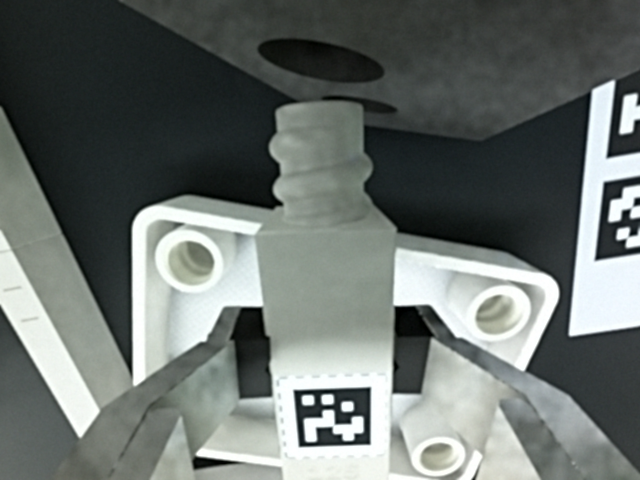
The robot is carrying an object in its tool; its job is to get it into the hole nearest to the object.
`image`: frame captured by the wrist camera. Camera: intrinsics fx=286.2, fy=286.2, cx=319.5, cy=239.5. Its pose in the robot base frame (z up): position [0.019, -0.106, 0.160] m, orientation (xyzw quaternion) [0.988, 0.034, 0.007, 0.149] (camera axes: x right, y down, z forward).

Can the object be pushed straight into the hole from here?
No. Swing the object's tail end 12 degrees left, pivoting on its leading end. Shift the object 0.8 mm left and 7.8 mm to the near side. Then slide it straight in.
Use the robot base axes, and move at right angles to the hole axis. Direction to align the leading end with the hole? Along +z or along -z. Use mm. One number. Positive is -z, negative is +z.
-7.8
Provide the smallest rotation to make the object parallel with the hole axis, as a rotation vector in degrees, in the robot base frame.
[0, 0, -12]
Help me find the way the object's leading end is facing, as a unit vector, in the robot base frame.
[-0.12, 0.99, -0.01]
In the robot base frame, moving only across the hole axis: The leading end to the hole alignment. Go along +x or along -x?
-x
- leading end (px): (319, 108)
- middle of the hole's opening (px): (321, 64)
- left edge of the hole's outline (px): (258, 52)
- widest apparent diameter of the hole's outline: 130 px
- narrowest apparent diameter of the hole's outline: 38 px
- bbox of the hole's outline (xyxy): [257, 38, 384, 83]
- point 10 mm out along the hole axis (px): (313, 118)
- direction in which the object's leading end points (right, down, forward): [-0.05, -0.96, -0.29]
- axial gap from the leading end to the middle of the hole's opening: 6.9 mm
